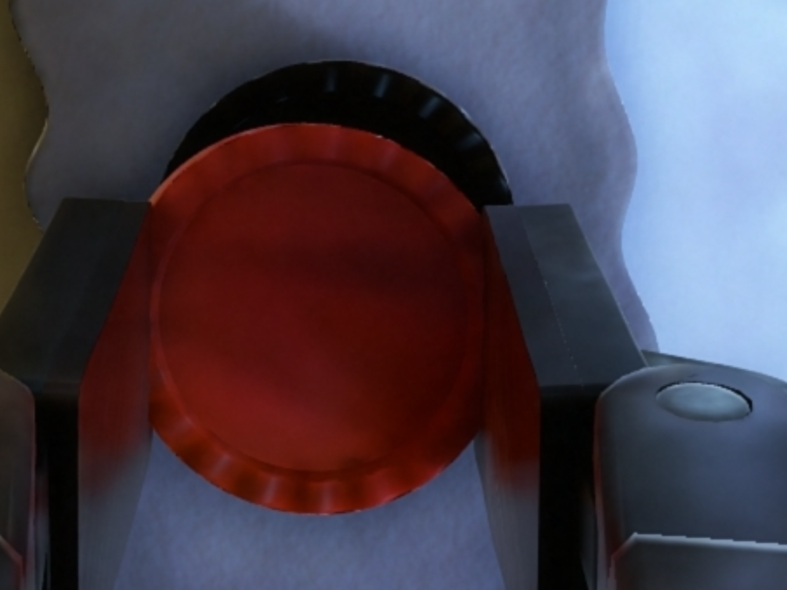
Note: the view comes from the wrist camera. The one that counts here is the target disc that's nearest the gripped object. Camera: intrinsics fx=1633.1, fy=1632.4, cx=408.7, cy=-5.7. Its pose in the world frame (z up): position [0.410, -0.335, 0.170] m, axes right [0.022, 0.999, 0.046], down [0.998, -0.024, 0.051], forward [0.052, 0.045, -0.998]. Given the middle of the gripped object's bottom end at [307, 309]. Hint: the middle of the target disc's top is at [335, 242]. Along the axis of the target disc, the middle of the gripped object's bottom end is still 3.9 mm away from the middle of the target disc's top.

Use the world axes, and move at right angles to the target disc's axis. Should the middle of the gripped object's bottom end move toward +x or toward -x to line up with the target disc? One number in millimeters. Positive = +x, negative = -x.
-4.7

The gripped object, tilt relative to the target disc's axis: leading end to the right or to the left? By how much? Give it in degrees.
0°

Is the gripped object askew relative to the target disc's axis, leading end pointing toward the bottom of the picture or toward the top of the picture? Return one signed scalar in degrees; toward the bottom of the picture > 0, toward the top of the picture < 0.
5

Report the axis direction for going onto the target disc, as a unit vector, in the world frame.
[0.00, 0.00, -1.00]

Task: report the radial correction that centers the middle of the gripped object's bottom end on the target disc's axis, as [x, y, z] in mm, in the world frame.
[-4.7, 2.5, 0.0]

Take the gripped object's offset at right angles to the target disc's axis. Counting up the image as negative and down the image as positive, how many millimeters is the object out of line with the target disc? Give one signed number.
+4.8 mm

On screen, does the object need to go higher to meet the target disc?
Yes

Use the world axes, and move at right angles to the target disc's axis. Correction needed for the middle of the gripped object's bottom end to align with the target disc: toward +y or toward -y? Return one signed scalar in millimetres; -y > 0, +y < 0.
-2.5

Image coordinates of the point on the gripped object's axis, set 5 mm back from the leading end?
[306, 319]

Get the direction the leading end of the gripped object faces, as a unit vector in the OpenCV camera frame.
[-0.05, 0.04, 1.00]

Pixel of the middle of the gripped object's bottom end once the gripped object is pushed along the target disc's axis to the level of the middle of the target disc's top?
[307, 298]

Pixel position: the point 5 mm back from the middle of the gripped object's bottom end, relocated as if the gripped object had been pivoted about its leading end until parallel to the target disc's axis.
[306, 324]
